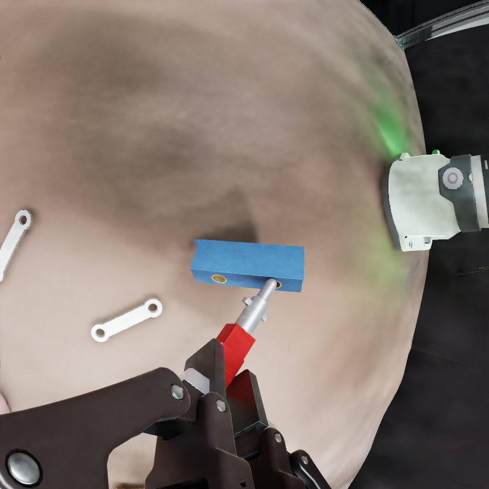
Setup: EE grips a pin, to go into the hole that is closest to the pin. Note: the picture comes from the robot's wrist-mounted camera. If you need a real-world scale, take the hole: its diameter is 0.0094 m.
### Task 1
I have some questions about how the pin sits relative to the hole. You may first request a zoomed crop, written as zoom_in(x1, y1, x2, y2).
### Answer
zoom_in(230, 230, 330, 330)
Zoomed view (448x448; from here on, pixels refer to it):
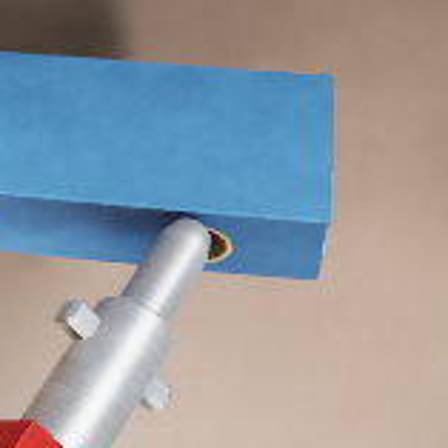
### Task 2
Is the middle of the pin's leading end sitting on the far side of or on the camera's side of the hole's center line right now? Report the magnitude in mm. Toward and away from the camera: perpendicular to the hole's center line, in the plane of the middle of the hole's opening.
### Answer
6.0 mm to the camera's side
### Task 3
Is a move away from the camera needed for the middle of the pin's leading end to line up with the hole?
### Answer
yes
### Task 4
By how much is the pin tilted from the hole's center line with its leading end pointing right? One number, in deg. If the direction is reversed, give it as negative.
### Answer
20
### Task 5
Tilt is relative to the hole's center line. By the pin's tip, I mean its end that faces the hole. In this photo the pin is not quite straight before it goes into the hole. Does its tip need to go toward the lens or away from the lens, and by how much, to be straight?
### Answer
Toward the lens, 4°
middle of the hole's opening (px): [196, 244]
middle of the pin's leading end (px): [193, 229]
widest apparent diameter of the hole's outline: 62 px
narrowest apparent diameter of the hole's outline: 31 px
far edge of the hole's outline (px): [194, 259]
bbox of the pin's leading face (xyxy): [174, 214, 213, 244]
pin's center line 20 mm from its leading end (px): [128, 334]
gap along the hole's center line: 1.1 mm
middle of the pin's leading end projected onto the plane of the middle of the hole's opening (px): [194, 223]
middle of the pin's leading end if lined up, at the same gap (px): [195, 250]
